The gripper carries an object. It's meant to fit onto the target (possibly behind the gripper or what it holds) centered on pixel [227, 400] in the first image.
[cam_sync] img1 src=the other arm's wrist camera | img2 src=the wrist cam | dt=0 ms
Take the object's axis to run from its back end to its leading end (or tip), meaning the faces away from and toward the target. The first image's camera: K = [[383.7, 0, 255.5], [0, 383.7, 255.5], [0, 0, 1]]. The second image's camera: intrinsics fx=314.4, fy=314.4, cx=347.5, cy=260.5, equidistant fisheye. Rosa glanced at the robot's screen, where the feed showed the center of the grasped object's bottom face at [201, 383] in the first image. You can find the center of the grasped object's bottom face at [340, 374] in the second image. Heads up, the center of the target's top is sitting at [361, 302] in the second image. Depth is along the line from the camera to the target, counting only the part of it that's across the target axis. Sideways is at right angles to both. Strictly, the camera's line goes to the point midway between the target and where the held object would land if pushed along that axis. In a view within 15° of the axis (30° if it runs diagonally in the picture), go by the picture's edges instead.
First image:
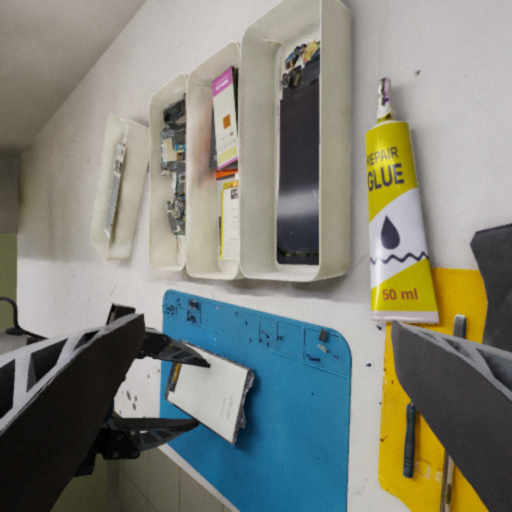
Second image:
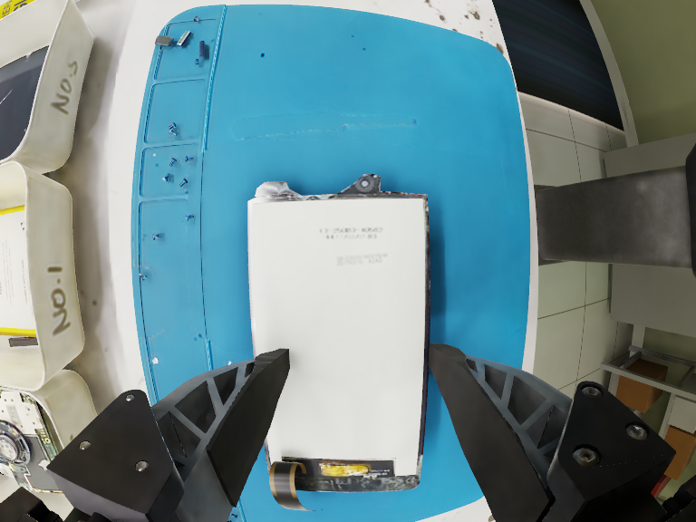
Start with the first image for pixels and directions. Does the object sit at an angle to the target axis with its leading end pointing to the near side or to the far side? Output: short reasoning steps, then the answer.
Leading end at [201, 383]
10 mm back along its center line: [193, 383]
If it were straight, that would be at [192, 385]
The difference has a component of 0.6 px to the near side
At about 0.48 px/mm, that's 0.6 / 0.48 = 1.2 mm
Its back end leans asin(1.2 / 10) = 7° that way, so its leading end points to the far side
Answer: Far side
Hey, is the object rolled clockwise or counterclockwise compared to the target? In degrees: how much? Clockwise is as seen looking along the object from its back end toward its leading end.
Counterclockwise, 1 degree
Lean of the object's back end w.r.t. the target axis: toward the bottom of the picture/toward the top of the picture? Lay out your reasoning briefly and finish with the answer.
Leading end at [201, 383]
10 mm back along its center line: [193, 383]
If it were straight, that would be at [192, 385]
The difference has a component of 2.2 px toward the top of the picture
At about 1.0 px/mm, that's 2.2 / 1.0 = 2.2 mm
Its back end leans asin(2.2 / 10) = 13° that way, so its leading end points toward the bottom of the picture
Answer: Up
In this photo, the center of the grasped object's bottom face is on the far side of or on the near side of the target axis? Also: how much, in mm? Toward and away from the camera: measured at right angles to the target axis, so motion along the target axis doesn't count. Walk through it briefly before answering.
The first image: leading end at [201, 383], target at [227, 400]
The second image: leading end at [340, 374], target at [361, 302]
Let g be the gap along the axis, d the offset away from the first image's camera, and s the offset downward in the first image
s ≈ -23.0 mm
In the first image it looks 22.5 mm out along the axis: 0.84 g + 0.55 d + 0.02 s = 22.5
In the second image it looks 8.7 mm out along the axis: 0.32 g + 0.82 d + 0.48 s = 8.7
Solving: g = 15.5 mm, d = 18.0 mm
Answer: Far side, 18.0 mm
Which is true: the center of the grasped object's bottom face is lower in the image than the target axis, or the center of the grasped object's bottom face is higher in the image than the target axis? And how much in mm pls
Higher, 23.0 mm
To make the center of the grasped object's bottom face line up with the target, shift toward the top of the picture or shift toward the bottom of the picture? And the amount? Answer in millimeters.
Down, 23.0 mm
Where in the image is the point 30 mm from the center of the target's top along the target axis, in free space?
[202, 408]
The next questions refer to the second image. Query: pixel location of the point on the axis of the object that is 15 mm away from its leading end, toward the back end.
[338, 390]
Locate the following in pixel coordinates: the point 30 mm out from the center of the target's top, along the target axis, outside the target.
[384, 317]
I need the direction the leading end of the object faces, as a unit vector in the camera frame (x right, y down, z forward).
[0.03, -0.02, 1.00]
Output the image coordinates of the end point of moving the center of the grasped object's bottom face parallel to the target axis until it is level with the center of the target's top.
[333, 361]
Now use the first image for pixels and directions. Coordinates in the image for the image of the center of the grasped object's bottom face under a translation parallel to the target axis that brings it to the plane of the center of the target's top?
[213, 381]
